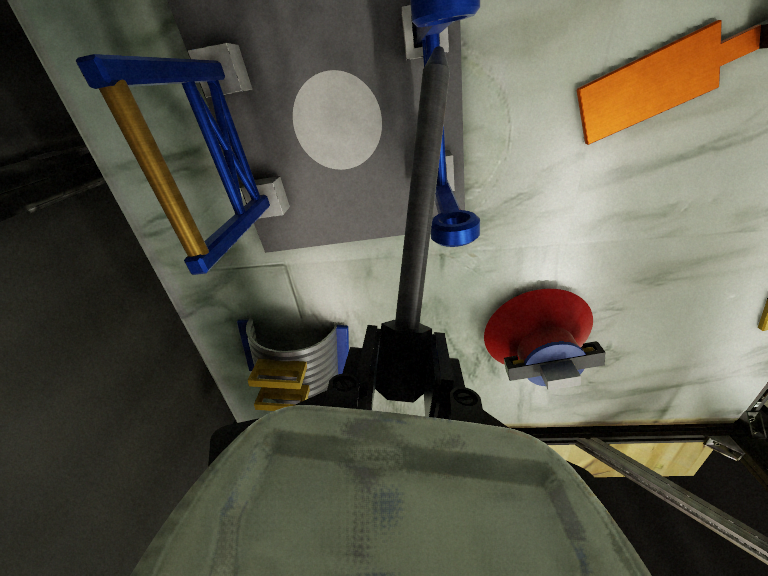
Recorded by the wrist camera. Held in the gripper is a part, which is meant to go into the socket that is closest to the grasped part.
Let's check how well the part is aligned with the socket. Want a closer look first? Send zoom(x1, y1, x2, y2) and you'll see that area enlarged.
zoom(360, 0, 510, 150)
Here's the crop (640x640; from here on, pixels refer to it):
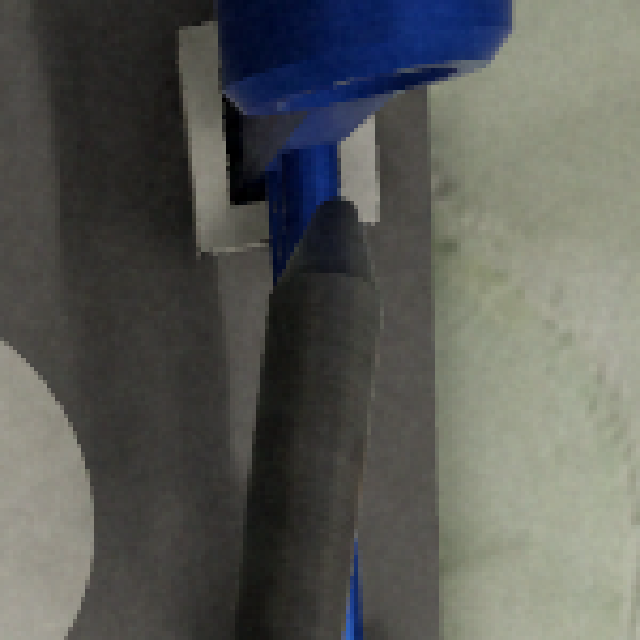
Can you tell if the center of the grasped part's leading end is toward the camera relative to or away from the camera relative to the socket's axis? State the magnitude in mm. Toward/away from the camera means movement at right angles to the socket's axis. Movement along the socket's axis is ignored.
Can't tell exactly from this view: probably between 10.0 mm toward and 8.0 mm away. I'd look again from closer, or from another side.
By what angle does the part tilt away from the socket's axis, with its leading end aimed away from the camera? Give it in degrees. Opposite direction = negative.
+27
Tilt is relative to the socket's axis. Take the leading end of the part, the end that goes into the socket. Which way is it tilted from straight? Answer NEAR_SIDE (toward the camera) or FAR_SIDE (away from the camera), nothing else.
FAR_SIDE
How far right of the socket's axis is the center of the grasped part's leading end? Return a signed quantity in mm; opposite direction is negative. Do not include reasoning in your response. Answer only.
-3.4
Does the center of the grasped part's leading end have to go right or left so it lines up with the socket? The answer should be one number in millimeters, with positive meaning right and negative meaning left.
+3.4
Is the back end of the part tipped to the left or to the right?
left
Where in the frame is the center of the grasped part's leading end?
(337, 207)
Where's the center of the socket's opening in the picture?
(365, 89)
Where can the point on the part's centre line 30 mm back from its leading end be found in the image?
(301, 514)
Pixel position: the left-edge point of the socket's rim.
(281, 106)
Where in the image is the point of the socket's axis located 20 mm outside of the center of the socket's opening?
(376, 326)
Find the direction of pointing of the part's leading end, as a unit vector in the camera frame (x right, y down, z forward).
[0.10, -0.99, -0.14]
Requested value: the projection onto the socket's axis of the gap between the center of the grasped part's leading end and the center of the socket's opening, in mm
9.0 mm
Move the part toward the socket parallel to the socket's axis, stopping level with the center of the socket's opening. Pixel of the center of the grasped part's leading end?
(331, 96)
